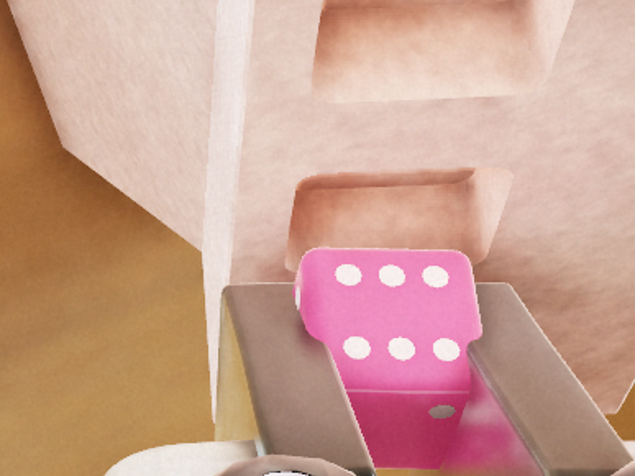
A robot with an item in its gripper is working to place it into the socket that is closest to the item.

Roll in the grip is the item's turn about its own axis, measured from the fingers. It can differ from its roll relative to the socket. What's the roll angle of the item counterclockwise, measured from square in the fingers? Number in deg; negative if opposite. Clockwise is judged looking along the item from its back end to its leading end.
-2

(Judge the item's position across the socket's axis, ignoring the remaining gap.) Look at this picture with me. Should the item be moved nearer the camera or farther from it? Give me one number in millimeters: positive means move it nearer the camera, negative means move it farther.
+3.6 mm

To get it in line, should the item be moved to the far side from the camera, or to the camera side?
To the camera side, 3.6 mm.

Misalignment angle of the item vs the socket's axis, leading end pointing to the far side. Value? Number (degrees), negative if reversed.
8

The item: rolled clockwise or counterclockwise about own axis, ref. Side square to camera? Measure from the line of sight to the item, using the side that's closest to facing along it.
Clockwise

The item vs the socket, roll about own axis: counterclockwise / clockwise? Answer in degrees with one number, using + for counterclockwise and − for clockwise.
-5

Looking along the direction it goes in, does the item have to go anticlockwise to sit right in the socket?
Yes

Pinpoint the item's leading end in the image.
[371, 289]

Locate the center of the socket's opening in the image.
[394, 222]

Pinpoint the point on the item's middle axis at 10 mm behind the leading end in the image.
[384, 389]

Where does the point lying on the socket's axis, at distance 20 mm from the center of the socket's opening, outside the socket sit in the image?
[420, 444]

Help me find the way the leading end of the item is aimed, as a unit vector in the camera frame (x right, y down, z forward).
[0.02, -0.81, 0.58]

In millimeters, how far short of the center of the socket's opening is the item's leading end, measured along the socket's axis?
4.2 mm

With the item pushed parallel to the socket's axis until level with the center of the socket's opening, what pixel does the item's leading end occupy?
[366, 245]

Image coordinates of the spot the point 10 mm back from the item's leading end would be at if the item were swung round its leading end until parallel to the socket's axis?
[383, 397]

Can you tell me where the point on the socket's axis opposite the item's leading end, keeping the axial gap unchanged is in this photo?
[399, 267]
